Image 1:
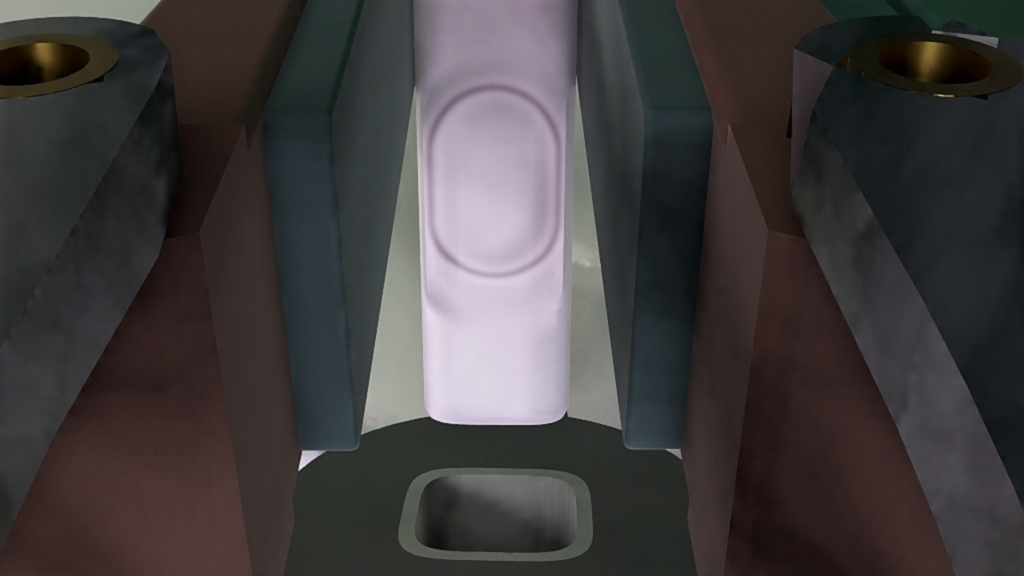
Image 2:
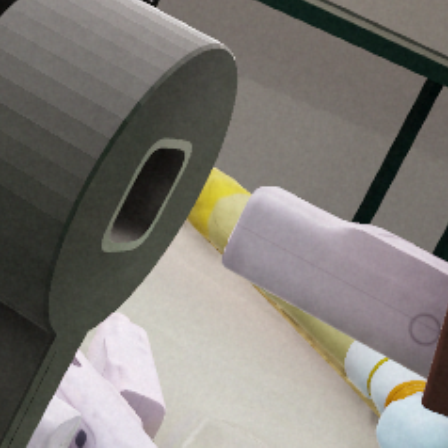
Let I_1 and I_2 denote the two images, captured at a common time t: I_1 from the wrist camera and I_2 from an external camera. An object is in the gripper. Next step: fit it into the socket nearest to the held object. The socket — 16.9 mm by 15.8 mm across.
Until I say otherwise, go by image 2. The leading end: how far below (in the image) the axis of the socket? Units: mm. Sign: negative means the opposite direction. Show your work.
Leading end at [246, 223], socket at [148, 195]
Gap along the axis ≈ 15.0 mm
Pushed straight in, it lands at [159, 172]
Its miss has a component of 25.0 px toward the top of the picture
Scale that way ≈ 6.82 px/mm
Offset = 25.0 / 6.82 = 3.7 mm
Final answer: -3.7
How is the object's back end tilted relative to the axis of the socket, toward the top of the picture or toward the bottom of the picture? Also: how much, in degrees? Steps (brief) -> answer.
Leading end at [246, 223]
20 mm back along its center line: [372, 291]
If it were straight, that would be at [370, 295]
The difference has a component of 5.0 px toward the top of the picture
At about 7.29 px/mm, that's 5.0 / 7.29 = 0.7 mm
Its back end leans asin(0.7 / 20) = 2° that way, so its leading end points toward the bottom of the picture
Final answer: Up, 2 degrees
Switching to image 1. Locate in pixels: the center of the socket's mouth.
[497, 511]
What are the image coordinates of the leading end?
[497, 399]
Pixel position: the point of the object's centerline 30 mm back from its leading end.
[496, 102]
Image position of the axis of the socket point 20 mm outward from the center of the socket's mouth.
[496, 338]
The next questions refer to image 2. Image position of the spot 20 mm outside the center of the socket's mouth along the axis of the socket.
[264, 263]
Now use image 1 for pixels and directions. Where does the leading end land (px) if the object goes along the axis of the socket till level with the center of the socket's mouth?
[497, 530]
